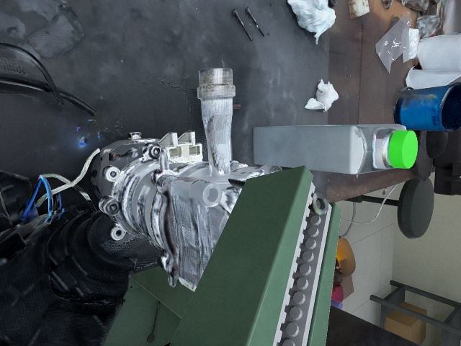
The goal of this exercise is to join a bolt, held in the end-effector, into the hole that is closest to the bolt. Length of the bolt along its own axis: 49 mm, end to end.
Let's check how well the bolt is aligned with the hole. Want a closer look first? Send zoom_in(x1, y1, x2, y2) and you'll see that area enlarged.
zoom_in(170, 120, 270, 220)
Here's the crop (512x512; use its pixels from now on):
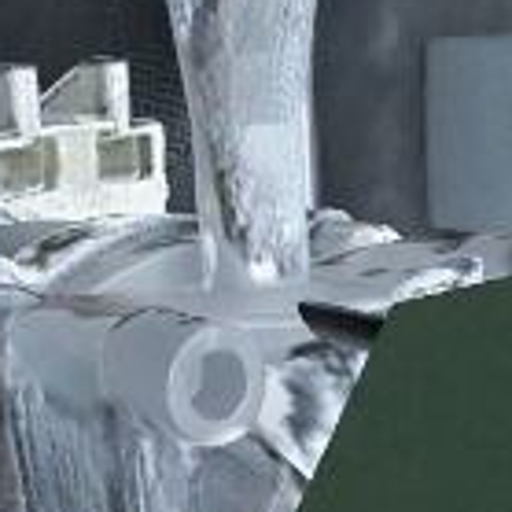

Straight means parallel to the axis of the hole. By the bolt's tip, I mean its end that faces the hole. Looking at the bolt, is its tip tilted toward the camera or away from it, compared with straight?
away

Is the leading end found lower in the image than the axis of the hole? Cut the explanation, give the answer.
no

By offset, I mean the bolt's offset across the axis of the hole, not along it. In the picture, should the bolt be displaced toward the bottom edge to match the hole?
Yes

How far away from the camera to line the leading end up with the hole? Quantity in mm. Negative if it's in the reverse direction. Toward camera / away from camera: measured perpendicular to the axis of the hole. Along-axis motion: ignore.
3.3

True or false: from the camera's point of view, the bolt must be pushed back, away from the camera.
True
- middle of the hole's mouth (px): [219, 385]
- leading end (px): [316, 321]
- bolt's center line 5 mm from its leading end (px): [350, 329]
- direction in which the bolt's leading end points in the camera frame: [-0.55, -0.11, 0.83]
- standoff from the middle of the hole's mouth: 15.1 mm
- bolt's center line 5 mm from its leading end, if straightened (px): [356, 328]
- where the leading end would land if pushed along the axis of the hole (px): [208, 301]
